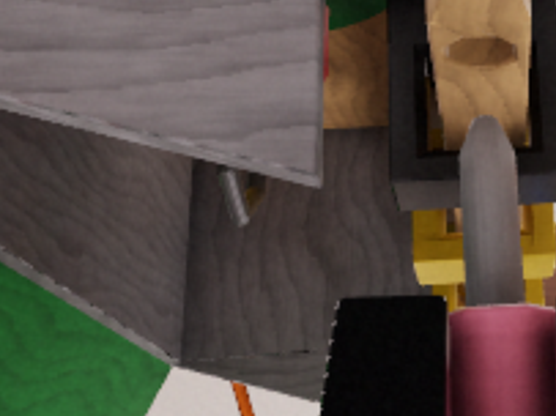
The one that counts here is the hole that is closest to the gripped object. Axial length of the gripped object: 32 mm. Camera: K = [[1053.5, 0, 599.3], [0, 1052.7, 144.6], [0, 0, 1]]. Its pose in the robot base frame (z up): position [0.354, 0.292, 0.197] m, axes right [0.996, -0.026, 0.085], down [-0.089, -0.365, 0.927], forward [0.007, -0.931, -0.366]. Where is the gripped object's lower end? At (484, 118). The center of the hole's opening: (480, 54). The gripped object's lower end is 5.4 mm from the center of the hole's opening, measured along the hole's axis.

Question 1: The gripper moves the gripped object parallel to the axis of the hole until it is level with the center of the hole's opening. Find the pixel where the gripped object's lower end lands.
(482, 65)
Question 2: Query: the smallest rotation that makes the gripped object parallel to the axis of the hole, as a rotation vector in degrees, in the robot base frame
[1, -1, 0]
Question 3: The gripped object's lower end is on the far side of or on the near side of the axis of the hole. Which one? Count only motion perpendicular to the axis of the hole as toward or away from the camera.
far side
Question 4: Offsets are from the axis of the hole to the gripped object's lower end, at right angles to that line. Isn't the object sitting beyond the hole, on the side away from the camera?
Yes
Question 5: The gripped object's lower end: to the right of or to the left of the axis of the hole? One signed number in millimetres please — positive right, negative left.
0
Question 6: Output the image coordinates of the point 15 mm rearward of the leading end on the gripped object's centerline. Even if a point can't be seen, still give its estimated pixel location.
(493, 276)
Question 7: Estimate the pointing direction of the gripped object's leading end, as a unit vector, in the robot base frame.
[-0.01, -0.02, -1.00]
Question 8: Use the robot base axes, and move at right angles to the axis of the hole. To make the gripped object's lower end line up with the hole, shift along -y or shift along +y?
+y
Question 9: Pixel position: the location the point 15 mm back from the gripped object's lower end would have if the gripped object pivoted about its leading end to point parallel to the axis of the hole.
(492, 277)
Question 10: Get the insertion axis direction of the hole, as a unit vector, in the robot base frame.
[0.00, 0.00, -1.00]
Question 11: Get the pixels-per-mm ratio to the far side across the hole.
4.9
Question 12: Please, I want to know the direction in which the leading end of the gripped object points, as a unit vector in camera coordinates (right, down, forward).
[-0.09, -0.92, 0.38]
